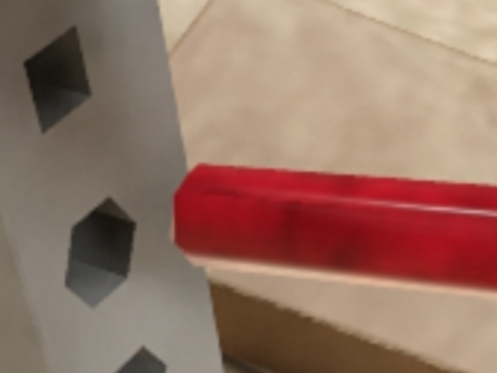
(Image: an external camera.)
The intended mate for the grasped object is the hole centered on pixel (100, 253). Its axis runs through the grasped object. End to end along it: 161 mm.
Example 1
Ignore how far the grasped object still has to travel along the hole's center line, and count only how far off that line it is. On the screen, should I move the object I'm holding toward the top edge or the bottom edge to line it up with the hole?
bottom

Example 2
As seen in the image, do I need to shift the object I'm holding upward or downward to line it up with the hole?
downward

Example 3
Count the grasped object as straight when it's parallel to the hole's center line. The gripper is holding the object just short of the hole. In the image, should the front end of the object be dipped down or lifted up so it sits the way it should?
up

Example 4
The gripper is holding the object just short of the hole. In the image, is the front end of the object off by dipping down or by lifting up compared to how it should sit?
down

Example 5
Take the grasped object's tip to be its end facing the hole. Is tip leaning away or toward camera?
toward

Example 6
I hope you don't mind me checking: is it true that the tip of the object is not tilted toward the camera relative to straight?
No

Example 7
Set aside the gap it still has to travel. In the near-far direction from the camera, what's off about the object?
It's too near the camera.
